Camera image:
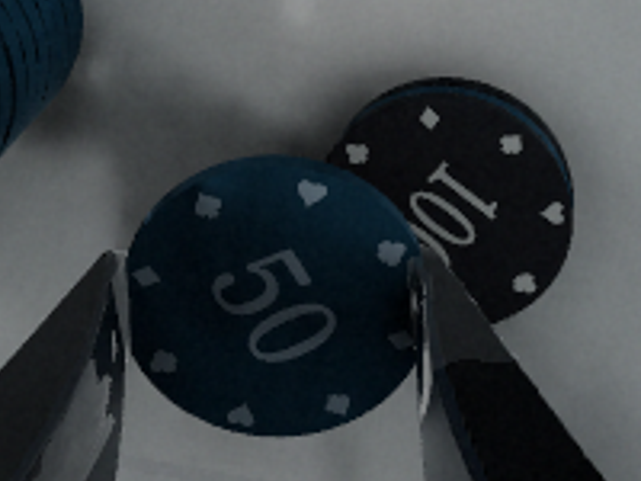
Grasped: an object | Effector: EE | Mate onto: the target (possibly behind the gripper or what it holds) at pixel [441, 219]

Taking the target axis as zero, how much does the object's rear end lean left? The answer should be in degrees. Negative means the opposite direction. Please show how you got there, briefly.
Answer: Leading end at (276, 293)
10 mm back along its center line: (271, 348)
If it were straight, that would be at (259, 345)
The difference has a component of 12.7 px right
At about 8.71 px/mm, that's 12.7 / 8.71 = 1.5 mm
Its rear end leans asin(1.5 / 10) = 9° that way, so its leading end points left
So: -9
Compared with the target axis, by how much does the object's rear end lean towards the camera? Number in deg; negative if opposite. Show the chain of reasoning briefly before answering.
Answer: Leading end at (276, 293)
10 mm back along its center line: (271, 348)
If it were straight, that would be at (259, 345)
The difference has a component of 0.6 px away from the camera
At about 7.5 px/mm, that's 0.6 / 7.5 = 0.1 mm
Its rear end leans asin(0.1 / 10) = 1° that way, so its leading end points towards the camera
So: -1
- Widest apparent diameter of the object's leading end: 305 px
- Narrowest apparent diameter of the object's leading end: 263 px
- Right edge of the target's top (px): (572, 245)
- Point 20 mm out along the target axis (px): (440, 300)
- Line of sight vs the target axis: 30°
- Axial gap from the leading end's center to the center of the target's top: 23.9 mm
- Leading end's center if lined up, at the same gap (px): (440, 319)
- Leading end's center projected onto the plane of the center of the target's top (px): (306, 199)
